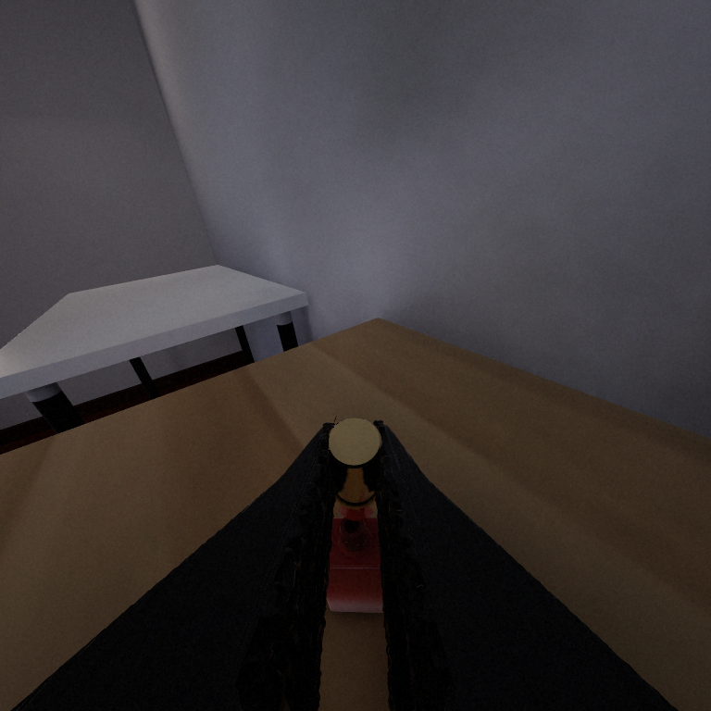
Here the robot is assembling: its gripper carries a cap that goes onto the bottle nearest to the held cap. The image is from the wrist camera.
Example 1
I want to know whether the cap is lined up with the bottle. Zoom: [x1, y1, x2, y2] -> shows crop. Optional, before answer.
[300, 410, 460, 570]
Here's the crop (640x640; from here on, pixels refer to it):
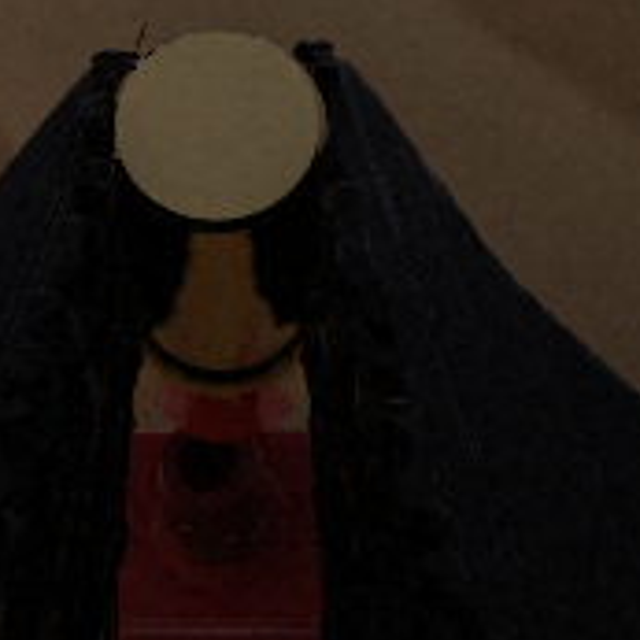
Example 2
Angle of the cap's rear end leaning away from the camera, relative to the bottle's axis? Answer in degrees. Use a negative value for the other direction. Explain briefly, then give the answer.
If it were straight, the cap would be seen about 36° from end-on
It's seen about 18° from end-on
Its rear end leans 36 - 18 = 18° closer to the camera, so its leading end points farther from the camera
=> -18
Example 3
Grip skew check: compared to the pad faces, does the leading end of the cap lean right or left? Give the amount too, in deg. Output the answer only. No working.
0°
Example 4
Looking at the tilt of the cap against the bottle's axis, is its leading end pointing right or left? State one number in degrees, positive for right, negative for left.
-2
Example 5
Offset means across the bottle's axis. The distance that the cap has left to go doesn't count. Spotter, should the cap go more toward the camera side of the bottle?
No
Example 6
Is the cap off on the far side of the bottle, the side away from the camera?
No
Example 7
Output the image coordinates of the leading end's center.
(226, 342)
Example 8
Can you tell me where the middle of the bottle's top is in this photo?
(208, 460)
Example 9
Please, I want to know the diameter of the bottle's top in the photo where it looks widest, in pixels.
102 px
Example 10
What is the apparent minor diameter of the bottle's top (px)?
93 px
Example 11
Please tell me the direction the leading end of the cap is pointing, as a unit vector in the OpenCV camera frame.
[0.02, 0.70, 0.71]
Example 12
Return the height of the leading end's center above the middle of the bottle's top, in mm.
18.7 mm
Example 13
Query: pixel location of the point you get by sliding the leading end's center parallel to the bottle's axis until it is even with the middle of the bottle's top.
(246, 459)
